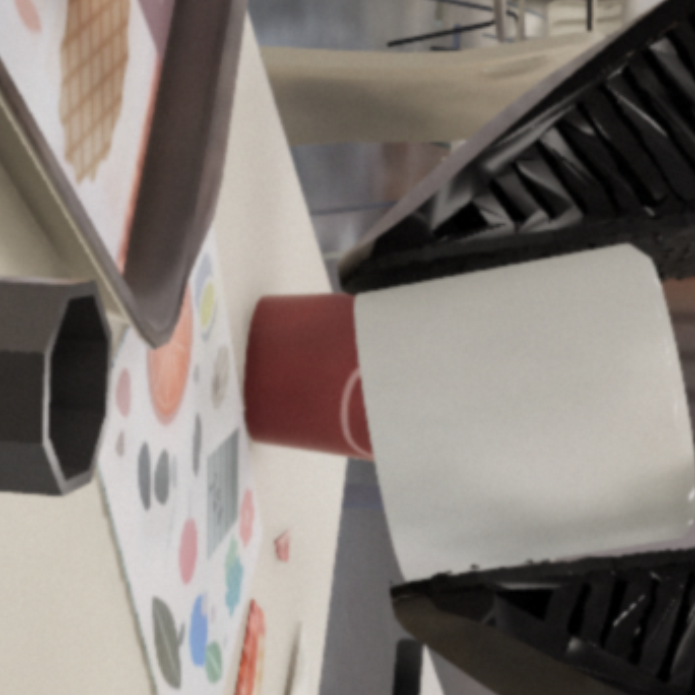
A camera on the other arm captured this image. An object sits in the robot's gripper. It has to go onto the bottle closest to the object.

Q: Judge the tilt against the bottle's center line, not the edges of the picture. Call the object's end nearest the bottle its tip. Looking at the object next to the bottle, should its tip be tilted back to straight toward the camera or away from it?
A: Its tip should be tilted back away from the camera.

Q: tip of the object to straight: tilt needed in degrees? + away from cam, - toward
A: +4°

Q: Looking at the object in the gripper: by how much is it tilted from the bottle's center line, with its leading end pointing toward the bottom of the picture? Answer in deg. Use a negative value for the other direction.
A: 14

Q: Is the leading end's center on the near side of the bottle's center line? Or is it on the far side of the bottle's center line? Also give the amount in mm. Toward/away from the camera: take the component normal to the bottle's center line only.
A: 0 mm
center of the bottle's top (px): (79, 387)
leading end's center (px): (383, 437)
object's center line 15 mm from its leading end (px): (544, 409)
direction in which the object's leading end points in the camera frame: [-0.97, 0.18, 0.15]

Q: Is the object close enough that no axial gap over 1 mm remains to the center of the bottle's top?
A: no
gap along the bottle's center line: 30 mm
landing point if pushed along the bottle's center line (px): (76, 416)
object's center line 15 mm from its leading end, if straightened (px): (546, 448)
